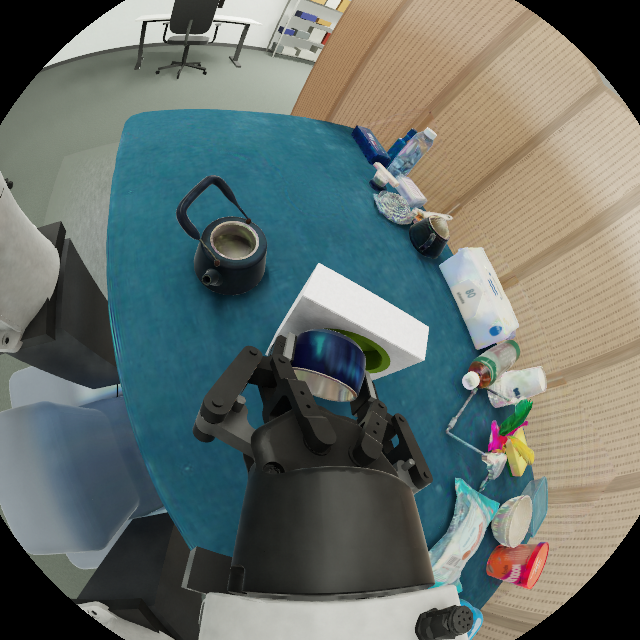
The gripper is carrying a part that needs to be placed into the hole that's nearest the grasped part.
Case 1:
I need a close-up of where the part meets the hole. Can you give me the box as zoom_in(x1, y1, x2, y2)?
zoom_in(250, 280, 410, 440)
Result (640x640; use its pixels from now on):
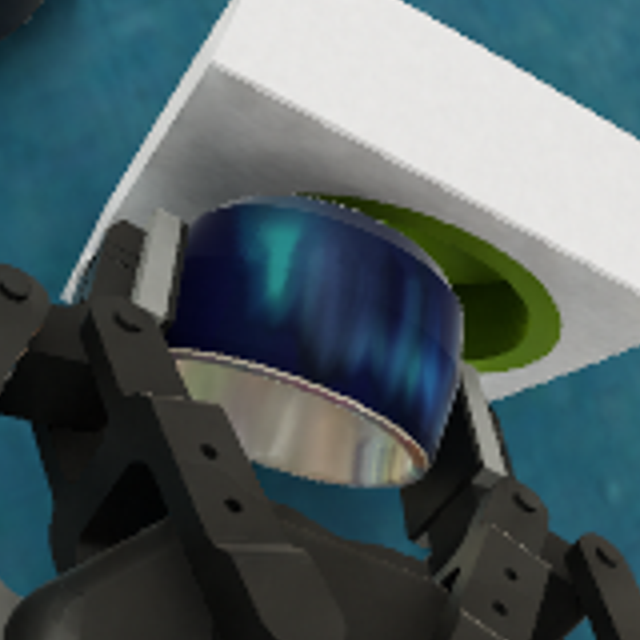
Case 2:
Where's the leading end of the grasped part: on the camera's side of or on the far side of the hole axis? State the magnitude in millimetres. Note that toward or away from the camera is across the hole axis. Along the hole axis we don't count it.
Camera's side, 21.4 mm
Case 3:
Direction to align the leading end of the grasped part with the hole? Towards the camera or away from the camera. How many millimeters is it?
Away, 21.4 mm
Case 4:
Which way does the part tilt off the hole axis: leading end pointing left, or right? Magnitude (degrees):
0°
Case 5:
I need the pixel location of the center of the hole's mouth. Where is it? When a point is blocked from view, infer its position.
x=388, y=295
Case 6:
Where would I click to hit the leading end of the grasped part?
x=329, y=261
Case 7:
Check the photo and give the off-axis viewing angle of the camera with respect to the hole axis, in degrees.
65°
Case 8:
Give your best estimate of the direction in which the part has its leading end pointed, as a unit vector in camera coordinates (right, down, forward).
[0.32, -0.81, 0.50]
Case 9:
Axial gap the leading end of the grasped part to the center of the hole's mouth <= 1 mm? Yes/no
No
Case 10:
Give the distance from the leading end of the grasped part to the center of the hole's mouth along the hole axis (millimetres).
7.0 mm
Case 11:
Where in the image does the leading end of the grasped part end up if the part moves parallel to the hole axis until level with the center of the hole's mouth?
x=340, y=232
